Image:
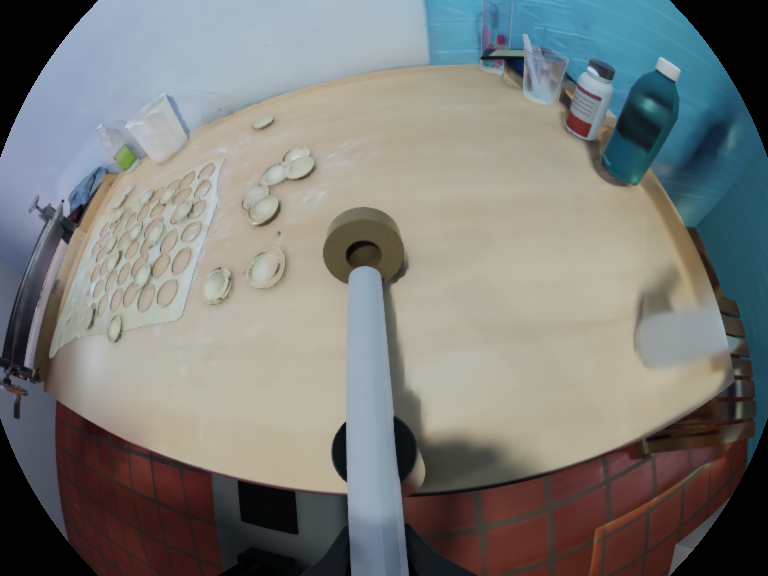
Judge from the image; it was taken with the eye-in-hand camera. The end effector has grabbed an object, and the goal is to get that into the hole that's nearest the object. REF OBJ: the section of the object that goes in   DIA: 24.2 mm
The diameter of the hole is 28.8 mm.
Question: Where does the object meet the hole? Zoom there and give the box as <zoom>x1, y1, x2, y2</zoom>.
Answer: <zoom>270, 200, 450, 380</zoom>
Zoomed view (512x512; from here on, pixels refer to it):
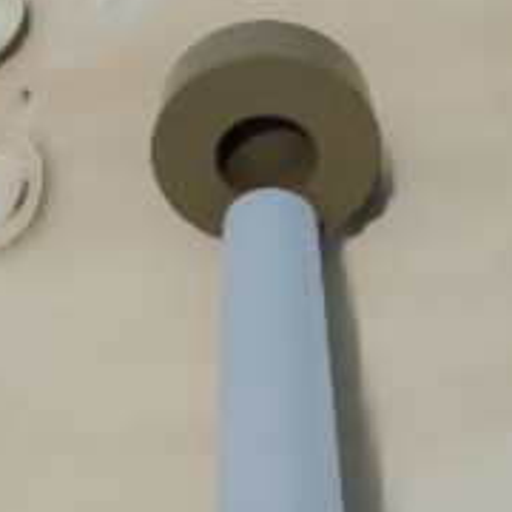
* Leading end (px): [270, 223]
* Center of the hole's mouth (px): [266, 159]
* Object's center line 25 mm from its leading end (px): [272, 293]
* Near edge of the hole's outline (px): [265, 114]
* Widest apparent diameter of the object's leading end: 93 px
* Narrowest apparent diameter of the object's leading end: 69 px
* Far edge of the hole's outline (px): [267, 200]
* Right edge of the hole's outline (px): [317, 158]
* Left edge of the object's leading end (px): [223, 224]
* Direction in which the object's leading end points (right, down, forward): [-0.07, -0.69, 0.72]
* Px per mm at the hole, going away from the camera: 3.0
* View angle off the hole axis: 34°
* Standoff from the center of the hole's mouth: 23.6 mm
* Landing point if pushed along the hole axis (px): [268, 172]

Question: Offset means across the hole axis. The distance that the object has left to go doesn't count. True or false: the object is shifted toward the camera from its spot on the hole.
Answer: False

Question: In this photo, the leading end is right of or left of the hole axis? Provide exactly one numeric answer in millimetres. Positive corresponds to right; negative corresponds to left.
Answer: +0.6

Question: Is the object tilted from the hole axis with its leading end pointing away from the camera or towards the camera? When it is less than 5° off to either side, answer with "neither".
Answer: neither

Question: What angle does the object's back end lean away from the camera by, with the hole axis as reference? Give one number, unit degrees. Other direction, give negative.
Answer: +3

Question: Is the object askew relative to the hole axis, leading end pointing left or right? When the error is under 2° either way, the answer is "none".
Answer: none
